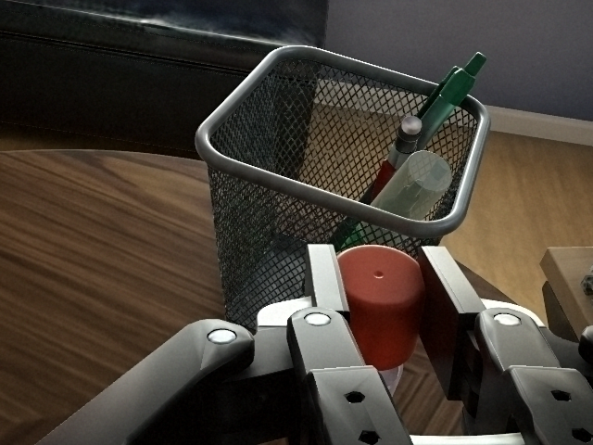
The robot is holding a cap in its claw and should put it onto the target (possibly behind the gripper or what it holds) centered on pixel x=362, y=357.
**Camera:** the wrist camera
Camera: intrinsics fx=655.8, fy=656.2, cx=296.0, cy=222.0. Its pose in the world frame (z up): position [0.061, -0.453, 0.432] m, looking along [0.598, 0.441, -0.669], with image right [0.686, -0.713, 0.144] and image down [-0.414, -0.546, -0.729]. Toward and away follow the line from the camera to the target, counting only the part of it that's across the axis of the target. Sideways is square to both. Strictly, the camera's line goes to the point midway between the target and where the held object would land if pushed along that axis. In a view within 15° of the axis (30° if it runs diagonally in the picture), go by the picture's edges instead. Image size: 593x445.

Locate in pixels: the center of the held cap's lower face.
(368, 334)

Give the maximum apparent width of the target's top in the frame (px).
84 px

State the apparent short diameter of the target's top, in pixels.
65 px

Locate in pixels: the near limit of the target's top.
(351, 390)

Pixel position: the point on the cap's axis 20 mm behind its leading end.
(377, 279)

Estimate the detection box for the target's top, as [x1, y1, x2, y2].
[322, 324, 403, 394]

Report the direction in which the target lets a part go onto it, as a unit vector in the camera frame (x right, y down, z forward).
[-0.14, 0.73, 0.67]

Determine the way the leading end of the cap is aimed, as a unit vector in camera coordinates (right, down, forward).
[-0.05, 0.80, 0.60]

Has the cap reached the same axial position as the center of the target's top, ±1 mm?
No

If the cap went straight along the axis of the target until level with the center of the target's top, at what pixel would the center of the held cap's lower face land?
(360, 357)

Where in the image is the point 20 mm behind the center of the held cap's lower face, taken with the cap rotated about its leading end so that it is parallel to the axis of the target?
(385, 285)

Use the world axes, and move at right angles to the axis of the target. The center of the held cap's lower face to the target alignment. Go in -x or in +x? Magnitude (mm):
+x, 0.6 mm

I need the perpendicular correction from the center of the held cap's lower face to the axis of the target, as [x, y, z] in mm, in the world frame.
[0.6, -0.6, 0.0]

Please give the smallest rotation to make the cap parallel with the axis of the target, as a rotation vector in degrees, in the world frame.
[8, -1, 0]

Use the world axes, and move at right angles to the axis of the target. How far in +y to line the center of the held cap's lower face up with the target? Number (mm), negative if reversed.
-0.6

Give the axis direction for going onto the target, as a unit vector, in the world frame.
[0.00, 0.00, -1.00]

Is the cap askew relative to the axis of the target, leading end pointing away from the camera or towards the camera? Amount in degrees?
Towards, 4°

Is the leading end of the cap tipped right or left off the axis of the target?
Right

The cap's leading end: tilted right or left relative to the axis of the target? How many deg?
Right, 7°
